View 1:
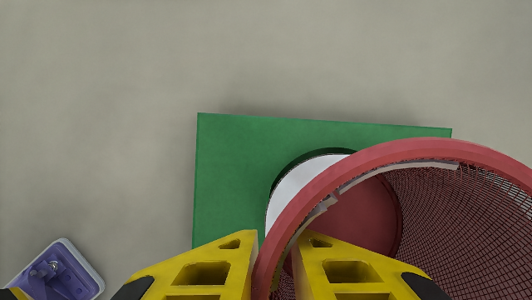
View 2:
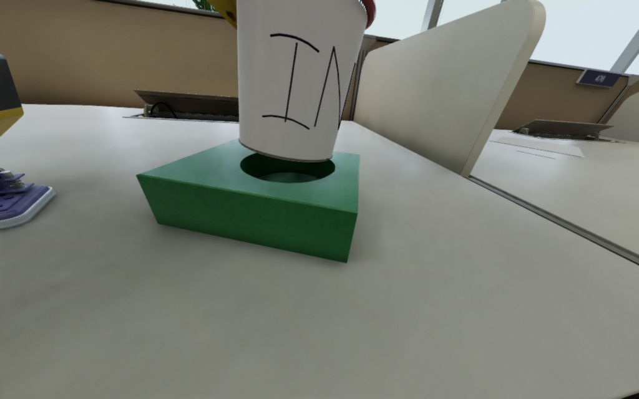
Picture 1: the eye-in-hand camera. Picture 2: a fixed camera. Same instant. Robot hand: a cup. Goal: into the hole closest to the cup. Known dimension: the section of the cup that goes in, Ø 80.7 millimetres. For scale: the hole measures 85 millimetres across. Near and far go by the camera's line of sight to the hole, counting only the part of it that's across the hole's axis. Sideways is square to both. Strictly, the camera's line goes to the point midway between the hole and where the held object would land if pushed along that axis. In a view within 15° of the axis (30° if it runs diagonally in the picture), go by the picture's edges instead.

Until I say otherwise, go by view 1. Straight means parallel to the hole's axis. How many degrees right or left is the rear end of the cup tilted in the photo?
8° right.
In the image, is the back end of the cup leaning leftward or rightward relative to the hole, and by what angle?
Rightward, 8°
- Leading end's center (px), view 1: [334, 223]
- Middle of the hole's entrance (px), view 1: [333, 215]
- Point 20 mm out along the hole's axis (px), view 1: [338, 226]
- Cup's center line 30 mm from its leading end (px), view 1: [349, 239]
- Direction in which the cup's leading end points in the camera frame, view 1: [-0.02, -0.01, 1.00]
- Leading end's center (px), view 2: [287, 148]
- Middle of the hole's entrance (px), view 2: [289, 162]
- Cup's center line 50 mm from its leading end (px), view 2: [296, 82]
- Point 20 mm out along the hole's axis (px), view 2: [289, 140]
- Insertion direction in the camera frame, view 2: [-0.08, 0.86, 0.51]
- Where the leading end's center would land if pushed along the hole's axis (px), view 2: [288, 162]
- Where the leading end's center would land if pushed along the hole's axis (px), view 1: [331, 215]
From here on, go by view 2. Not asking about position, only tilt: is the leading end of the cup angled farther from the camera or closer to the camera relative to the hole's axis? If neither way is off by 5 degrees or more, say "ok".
ok
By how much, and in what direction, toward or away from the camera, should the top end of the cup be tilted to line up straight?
2° toward the camera
